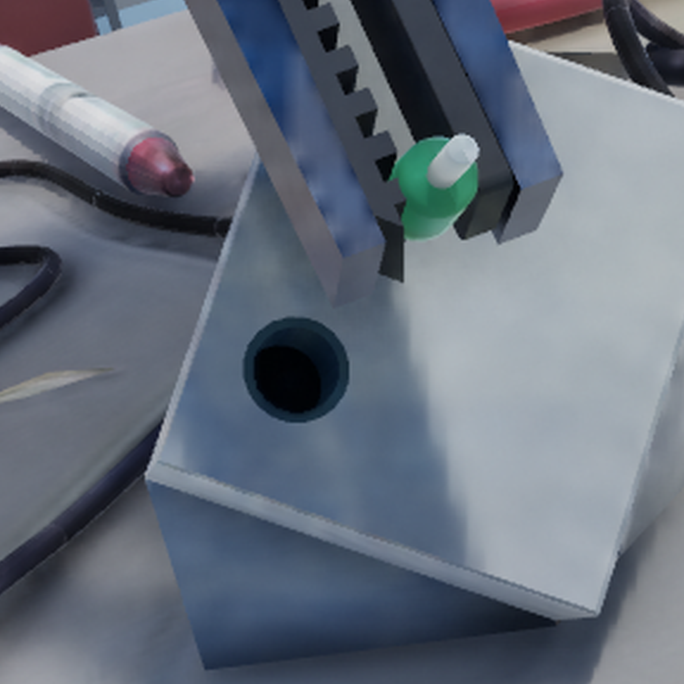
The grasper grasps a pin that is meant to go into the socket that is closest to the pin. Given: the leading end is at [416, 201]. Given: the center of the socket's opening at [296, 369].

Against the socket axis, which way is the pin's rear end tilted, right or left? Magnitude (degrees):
1 deg left
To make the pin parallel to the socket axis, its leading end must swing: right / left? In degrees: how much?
1 deg left
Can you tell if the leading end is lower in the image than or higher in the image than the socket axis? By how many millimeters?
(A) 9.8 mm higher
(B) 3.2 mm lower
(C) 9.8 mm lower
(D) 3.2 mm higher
A
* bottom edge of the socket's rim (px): [296, 412]
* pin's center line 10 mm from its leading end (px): [443, 171]
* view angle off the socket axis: 13 deg
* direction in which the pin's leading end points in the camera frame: [-0.03, 0.10, 0.99]
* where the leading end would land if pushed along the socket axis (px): [355, 270]
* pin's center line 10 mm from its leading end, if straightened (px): [445, 169]
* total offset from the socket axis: 11.5 mm
